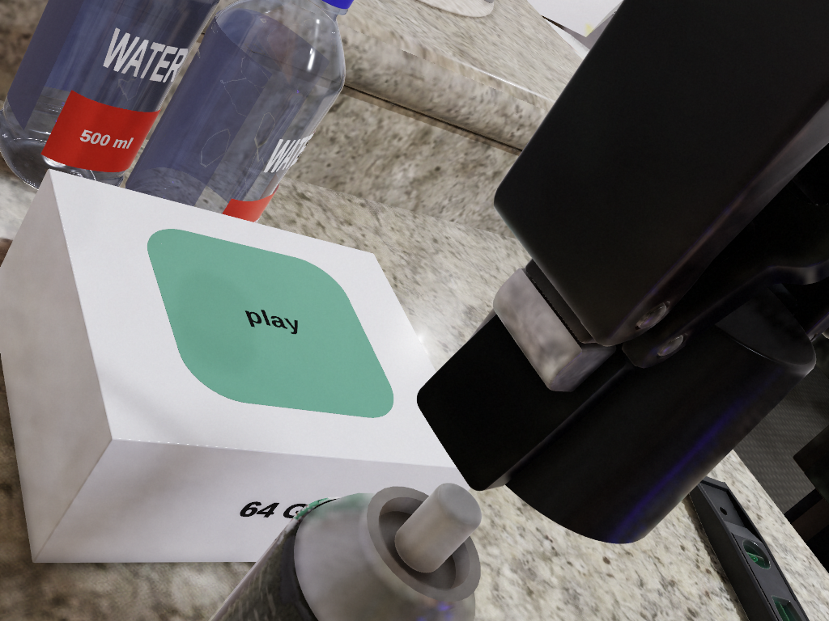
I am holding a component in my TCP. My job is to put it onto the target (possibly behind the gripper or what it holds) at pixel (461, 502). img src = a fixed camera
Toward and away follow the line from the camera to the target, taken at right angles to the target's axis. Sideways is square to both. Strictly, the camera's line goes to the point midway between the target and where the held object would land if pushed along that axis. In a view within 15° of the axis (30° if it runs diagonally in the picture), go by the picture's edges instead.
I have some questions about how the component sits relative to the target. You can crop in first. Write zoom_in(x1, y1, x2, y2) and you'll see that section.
zoom_in(370, 280, 710, 620)
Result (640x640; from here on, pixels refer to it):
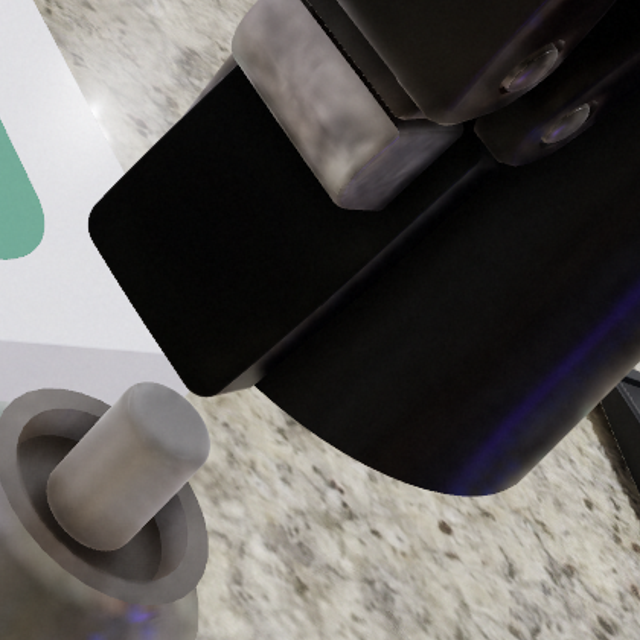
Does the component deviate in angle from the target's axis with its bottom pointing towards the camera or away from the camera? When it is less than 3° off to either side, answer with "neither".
neither
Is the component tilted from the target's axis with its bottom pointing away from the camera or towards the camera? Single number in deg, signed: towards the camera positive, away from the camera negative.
1
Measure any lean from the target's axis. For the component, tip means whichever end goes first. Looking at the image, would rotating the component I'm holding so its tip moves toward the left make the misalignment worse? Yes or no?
No
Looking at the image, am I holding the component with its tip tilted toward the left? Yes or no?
No
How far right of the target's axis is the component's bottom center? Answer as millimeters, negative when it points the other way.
4.6
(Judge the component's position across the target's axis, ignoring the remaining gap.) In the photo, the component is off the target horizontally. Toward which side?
The right side
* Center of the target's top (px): x=172, y=419
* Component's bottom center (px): x=341, y=303
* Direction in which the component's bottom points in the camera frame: [-0.52, 0.73, 0.43]
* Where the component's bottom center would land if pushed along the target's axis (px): x=209, y=439
